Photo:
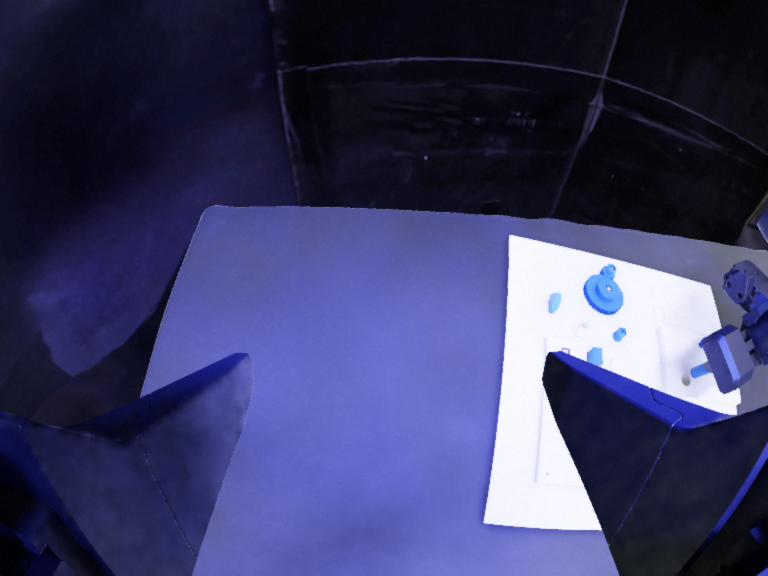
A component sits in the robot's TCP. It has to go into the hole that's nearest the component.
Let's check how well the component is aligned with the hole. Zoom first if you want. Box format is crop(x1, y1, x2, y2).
crop(650, 320, 750, 420)
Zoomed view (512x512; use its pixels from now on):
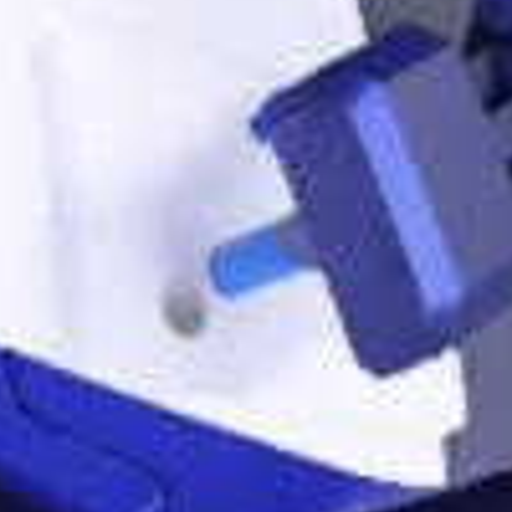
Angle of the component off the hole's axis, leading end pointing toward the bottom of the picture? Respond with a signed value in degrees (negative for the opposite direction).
-10
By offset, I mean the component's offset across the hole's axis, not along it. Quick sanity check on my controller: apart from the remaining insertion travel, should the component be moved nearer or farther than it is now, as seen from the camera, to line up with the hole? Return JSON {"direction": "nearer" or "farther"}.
{"direction": "nearer"}
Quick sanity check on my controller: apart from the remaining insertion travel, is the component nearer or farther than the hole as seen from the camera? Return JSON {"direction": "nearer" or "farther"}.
{"direction": "farther"}
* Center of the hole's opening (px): (184, 307)
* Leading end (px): (226, 271)
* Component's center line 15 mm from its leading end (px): (265, 255)
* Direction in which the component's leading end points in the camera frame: [-0.05, 0.42, 0.91]
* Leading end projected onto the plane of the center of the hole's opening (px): (202, 287)
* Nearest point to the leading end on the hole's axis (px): (208, 291)
